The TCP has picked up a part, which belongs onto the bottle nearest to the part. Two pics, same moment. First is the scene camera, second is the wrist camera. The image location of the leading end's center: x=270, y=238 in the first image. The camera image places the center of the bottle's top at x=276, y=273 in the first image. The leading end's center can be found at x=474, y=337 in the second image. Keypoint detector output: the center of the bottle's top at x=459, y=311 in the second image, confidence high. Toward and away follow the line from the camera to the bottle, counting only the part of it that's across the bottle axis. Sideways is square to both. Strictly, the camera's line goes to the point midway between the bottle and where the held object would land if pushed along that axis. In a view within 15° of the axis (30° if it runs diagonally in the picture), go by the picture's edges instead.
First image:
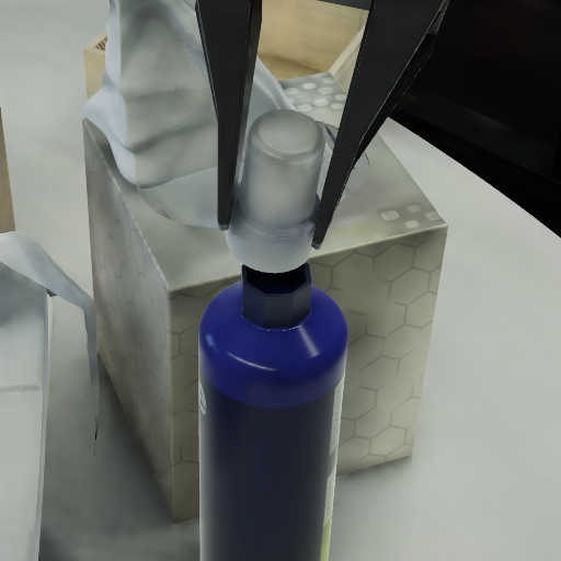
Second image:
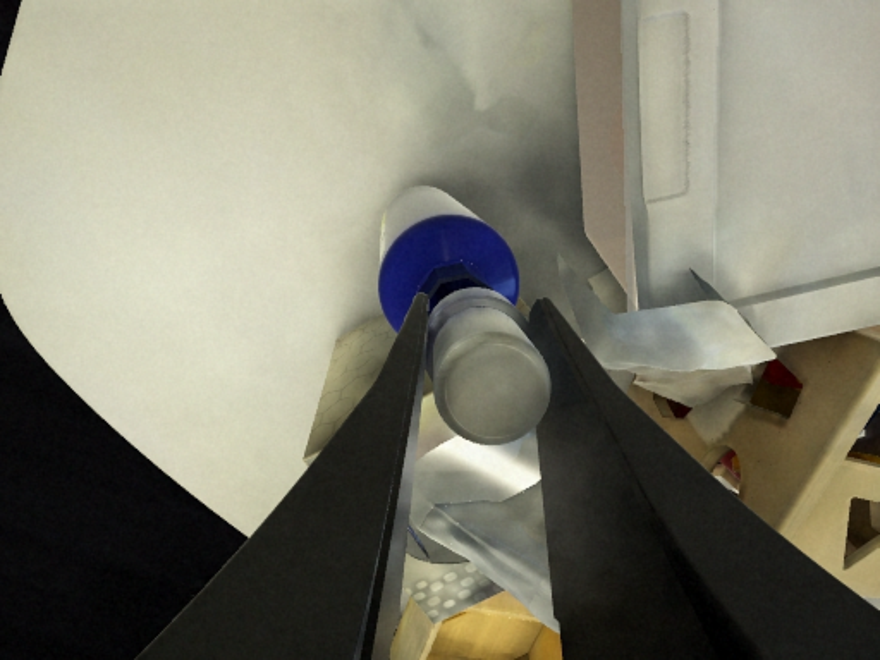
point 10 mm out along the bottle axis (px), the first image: x=277, y=249
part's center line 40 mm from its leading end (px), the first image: x=283, y=151
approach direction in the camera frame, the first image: [-0.03, 0.76, 0.65]
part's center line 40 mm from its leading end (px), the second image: x=491, y=380
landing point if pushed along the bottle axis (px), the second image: x=468, y=324
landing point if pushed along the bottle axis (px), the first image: x=269, y=263
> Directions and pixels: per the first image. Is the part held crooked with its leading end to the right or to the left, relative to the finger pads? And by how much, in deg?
right, 1 degree
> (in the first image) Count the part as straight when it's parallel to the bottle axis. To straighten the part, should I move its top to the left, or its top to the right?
Top to the left
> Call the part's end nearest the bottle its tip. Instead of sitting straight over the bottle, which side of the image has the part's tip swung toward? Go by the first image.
Left
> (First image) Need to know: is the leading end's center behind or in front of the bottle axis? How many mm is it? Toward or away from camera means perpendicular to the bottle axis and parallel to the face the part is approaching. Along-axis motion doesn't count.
behind, 5 mm
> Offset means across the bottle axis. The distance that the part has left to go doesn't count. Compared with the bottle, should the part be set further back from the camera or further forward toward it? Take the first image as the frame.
Further forward
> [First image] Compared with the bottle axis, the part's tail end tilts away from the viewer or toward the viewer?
toward
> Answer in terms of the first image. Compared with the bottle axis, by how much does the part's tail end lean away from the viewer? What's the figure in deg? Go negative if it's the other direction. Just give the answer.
-10
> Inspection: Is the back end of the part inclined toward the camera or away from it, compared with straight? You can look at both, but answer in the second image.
The back end is inclined 11° toward the camera.
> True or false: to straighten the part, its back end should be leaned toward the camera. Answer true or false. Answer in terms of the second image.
false
